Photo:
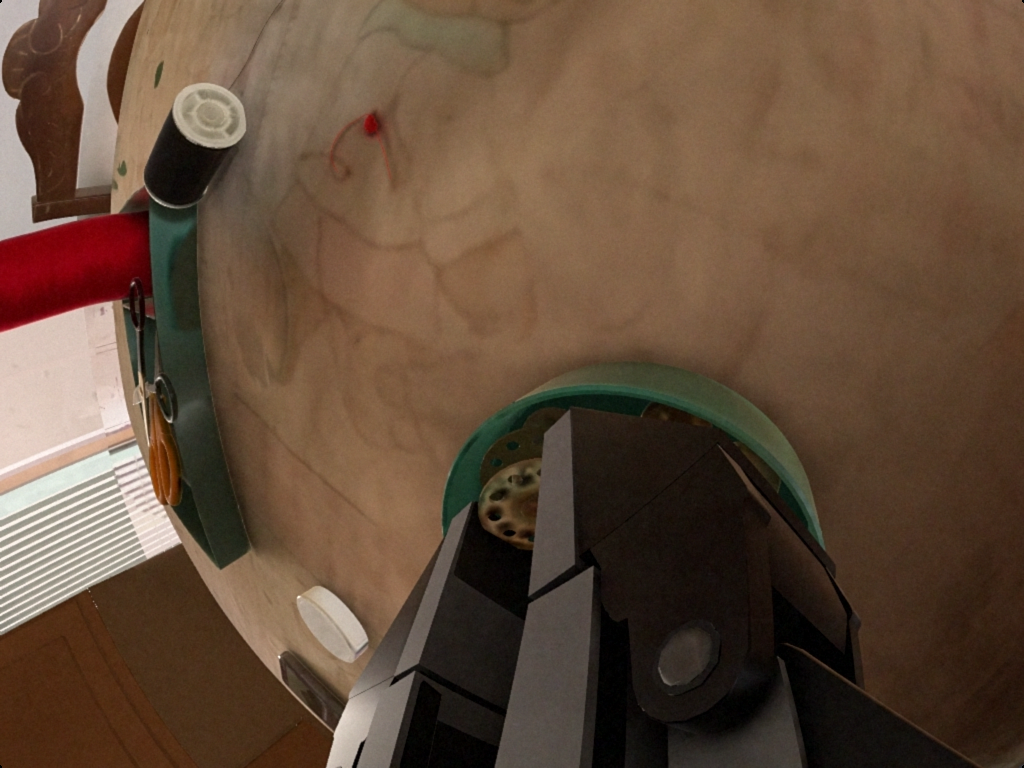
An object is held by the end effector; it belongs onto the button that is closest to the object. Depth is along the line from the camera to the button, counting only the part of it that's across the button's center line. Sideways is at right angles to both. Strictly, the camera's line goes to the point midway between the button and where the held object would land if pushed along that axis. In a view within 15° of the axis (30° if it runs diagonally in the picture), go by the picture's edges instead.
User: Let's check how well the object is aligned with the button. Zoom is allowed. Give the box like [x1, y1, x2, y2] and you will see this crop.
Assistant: [440, 330, 650, 540]
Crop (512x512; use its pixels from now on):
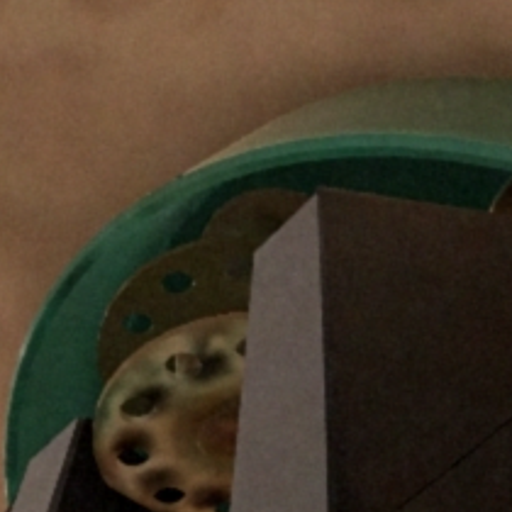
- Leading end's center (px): [229, 346]
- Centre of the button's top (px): [279, 287]
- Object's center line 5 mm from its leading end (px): [234, 386]
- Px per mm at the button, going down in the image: 11.1
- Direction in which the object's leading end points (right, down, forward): [-0.03, -0.44, 0.90]
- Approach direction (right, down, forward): [0.49, -0.27, 0.83]

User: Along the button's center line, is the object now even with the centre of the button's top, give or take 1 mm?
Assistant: No
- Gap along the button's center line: 14.5 mm
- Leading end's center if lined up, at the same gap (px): [205, 358]
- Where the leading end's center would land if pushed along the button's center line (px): [301, 274]

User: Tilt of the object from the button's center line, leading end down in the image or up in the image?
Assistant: Up

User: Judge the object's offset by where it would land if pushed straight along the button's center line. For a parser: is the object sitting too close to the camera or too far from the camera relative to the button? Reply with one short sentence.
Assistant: It is too close to the camera.

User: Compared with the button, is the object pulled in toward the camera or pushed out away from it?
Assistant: Pulled in

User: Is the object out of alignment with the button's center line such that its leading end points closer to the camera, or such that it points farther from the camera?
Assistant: Farther

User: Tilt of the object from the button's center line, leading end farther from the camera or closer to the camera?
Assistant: Farther
